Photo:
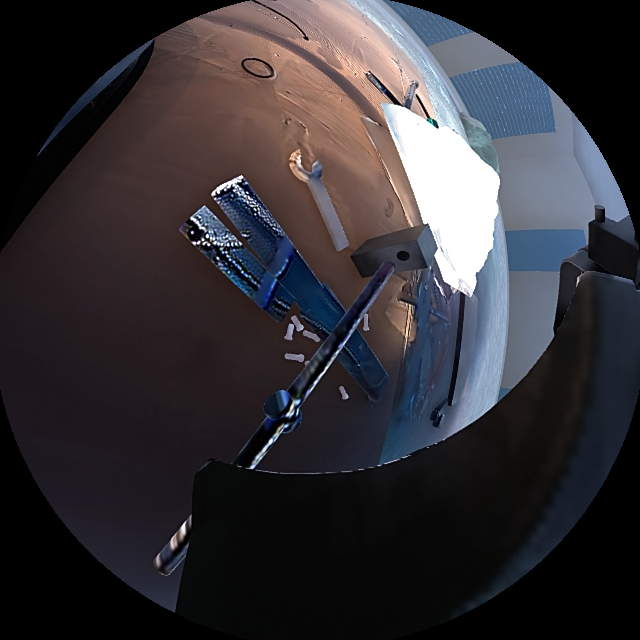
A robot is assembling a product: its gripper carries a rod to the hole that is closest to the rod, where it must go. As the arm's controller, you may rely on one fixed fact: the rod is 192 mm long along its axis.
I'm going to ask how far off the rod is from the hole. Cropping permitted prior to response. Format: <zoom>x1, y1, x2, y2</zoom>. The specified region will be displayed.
<zoom>350, 210, 450, 310</zoom>
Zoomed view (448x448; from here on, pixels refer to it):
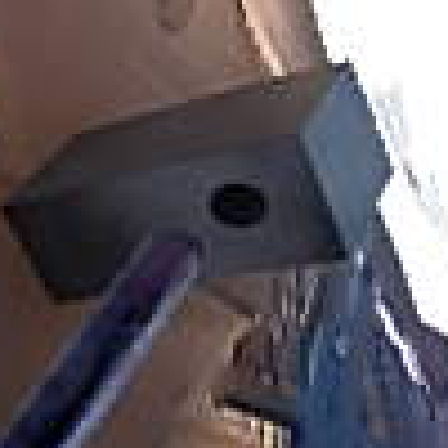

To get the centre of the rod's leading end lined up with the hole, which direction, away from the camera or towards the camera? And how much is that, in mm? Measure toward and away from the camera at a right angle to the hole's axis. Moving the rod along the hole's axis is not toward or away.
Away, 2.8 mm

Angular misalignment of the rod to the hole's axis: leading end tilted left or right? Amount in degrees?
Left, 2°

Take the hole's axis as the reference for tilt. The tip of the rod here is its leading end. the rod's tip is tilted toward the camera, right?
no

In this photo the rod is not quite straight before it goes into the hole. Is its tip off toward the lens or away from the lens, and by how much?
Away from the lens, 3°

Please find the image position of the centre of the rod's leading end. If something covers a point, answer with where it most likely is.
x=173, y=249

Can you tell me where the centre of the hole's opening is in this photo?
x=238, y=205

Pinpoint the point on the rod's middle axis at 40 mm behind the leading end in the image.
x=47, y=439

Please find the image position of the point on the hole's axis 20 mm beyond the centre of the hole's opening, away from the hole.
x=188, y=275

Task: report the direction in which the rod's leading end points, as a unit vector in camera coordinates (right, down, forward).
[0.54, -0.67, 0.51]

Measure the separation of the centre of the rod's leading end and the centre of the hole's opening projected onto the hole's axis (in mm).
20.6 mm

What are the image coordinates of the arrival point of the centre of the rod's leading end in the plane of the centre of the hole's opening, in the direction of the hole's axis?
x=227, y=178
